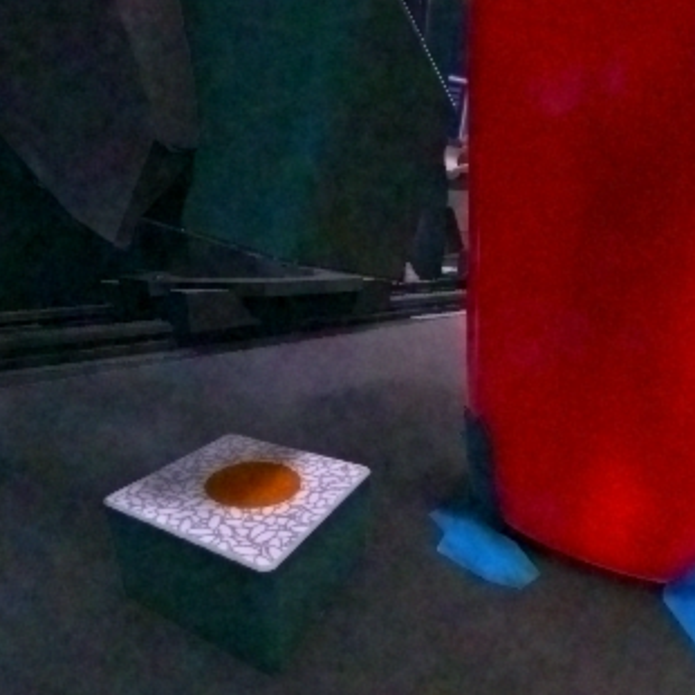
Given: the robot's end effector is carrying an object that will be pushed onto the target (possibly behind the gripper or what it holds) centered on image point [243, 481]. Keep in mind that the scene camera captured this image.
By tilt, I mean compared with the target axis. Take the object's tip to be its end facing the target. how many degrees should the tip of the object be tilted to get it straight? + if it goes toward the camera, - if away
+4.7°

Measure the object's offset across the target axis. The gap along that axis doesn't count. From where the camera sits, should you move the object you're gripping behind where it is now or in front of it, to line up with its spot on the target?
Behind

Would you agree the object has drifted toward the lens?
Yes

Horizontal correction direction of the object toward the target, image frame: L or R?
L

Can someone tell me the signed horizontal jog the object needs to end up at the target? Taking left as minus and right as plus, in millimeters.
-2 mm

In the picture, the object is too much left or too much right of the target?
Too much right

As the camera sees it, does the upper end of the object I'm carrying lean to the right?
Yes

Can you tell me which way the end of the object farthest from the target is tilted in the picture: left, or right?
Right

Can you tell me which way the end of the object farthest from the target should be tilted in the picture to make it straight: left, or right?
Left
